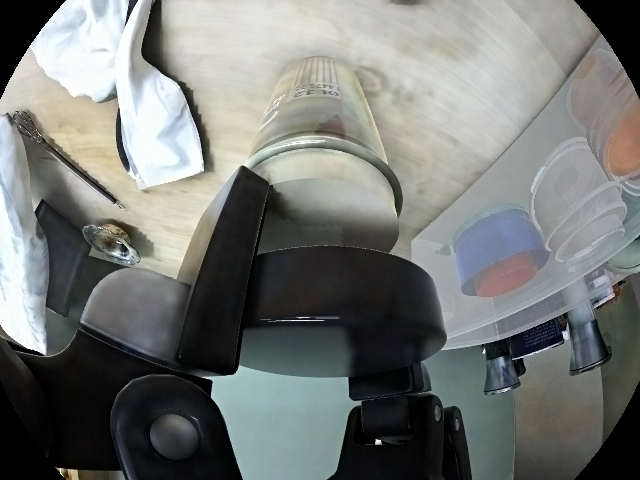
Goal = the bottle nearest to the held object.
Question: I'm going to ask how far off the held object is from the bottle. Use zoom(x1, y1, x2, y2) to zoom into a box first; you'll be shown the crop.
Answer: zoom(180, 60, 540, 420)
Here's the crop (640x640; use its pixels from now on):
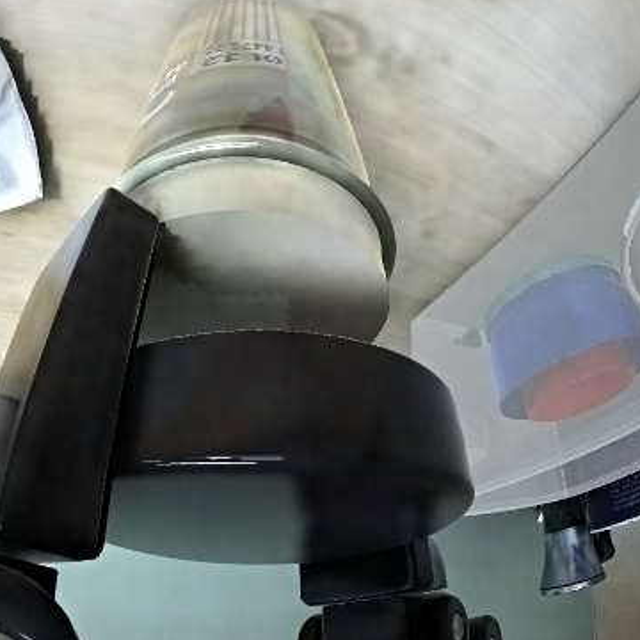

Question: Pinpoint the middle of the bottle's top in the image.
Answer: [239, 322]

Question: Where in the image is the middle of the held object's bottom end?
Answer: [258, 451]

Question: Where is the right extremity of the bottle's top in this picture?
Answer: [385, 324]

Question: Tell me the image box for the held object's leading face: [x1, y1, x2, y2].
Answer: [60, 327, 455, 503]

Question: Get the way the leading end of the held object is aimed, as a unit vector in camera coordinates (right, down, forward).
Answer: [0.01, -0.76, 0.65]

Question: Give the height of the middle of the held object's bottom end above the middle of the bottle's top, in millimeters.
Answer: 20 mm

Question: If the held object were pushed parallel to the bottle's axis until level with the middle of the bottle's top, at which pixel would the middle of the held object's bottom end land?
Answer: [257, 320]

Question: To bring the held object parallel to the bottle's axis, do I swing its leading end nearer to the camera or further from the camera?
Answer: Nearer

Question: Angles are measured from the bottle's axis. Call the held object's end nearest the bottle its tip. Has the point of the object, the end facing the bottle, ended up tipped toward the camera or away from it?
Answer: Away from it

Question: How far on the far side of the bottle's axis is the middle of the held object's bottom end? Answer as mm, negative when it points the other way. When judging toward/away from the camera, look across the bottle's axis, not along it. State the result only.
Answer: -1

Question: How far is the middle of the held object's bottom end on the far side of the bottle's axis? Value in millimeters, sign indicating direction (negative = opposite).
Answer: -1
